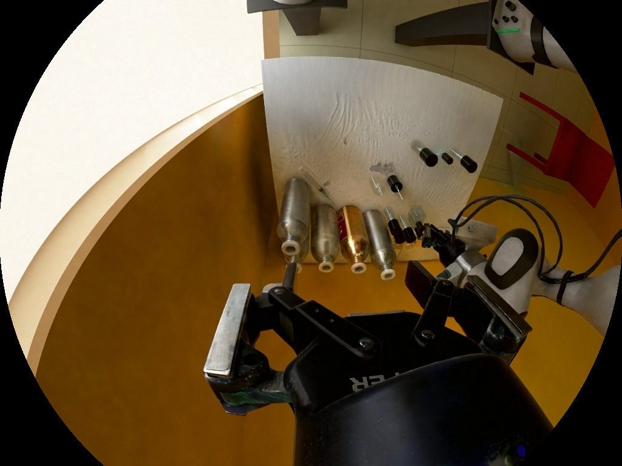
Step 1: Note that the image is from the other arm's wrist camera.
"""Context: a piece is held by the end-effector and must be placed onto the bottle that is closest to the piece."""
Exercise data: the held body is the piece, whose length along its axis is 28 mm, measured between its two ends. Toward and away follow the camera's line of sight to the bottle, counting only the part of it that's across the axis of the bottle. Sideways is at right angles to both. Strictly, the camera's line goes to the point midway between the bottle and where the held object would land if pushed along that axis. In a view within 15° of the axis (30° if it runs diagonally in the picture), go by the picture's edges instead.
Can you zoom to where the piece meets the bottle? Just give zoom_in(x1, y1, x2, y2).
zoom_in(360, 170, 460, 270)
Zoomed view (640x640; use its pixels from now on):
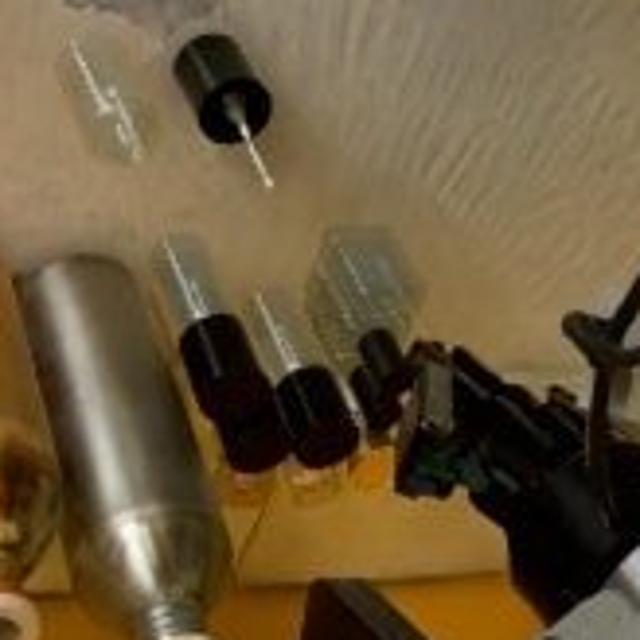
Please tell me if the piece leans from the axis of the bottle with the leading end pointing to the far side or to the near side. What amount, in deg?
Can't tell exactly from this view: somewhere between 29° to the near side and 0°. I'd look again from closer, or from another side.
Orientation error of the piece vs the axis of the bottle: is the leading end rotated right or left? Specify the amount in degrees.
Hard to tell from this view: probably between 8° left and 21° right. A closer look or another angle would help.
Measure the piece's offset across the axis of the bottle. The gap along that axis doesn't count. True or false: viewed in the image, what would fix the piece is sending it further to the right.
False
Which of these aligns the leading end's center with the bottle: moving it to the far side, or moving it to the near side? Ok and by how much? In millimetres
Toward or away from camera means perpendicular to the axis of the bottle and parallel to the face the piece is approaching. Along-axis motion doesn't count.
Can't tell exactly from this view: somewhere between 7 mm to the near side and 5 mm to the far side. I'd look again from closer, or from another side.
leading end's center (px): (425, 353)
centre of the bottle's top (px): (399, 324)
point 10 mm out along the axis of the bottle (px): (407, 338)
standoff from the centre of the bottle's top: 18 mm
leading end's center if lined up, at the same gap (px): (414, 351)
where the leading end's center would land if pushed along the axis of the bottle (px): (410, 326)
